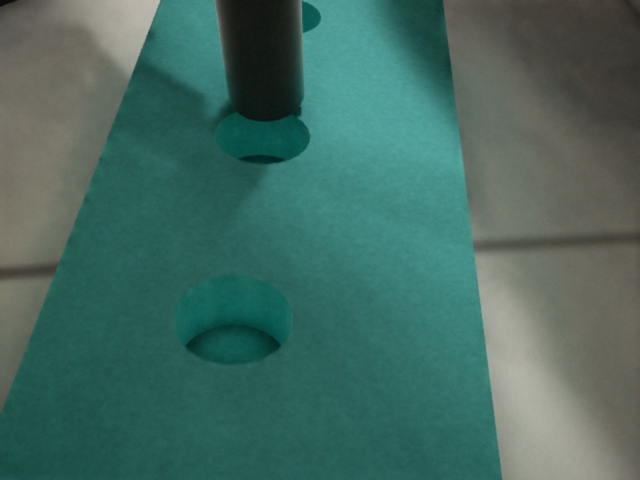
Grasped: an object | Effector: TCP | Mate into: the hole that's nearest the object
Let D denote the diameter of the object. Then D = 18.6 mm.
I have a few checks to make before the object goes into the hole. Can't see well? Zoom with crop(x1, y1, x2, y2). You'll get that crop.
crop(160, 0, 380, 220)
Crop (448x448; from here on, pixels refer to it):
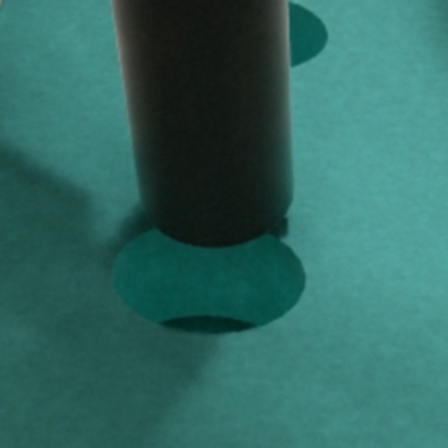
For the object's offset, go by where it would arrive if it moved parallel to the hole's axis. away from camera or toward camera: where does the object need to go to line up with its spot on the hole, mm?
toward camera, 13.5 mm
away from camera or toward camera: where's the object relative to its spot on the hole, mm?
away from camera, 13.5 mm
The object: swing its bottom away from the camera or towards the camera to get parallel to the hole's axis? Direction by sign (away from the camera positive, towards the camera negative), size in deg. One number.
-13.8
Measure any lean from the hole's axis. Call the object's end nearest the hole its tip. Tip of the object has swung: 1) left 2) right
2
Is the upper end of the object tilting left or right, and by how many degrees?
Left, 4.7 degrees
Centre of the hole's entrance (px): (209, 274)
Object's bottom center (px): (216, 190)
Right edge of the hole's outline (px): (306, 278)
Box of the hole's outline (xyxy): [111, 219, 305, 334]
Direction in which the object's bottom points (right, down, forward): [0.01, 0.55, 0.83]
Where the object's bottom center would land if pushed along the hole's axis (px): (216, 209)
